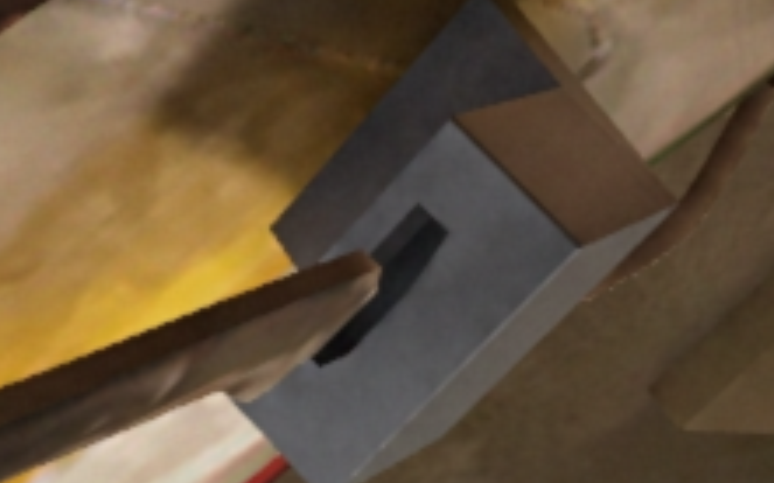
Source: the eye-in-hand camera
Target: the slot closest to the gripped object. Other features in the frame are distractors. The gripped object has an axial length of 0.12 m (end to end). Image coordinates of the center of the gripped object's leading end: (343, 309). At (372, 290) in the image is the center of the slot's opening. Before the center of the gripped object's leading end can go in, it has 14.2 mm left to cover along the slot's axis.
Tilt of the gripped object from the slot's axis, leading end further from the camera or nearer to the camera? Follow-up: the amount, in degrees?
0°

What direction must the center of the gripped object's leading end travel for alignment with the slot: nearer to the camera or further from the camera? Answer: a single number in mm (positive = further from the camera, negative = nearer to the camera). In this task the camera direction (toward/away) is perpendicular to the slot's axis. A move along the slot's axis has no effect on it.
+3

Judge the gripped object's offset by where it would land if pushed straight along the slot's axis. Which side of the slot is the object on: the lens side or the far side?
the lens side

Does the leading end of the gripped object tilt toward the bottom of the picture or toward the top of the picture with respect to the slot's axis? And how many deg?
0°
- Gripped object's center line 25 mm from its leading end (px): (227, 359)
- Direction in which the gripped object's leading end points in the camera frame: [0.53, -0.22, 0.82]
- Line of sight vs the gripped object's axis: 24°
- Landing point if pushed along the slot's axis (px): (399, 285)
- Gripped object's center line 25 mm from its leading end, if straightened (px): (228, 356)
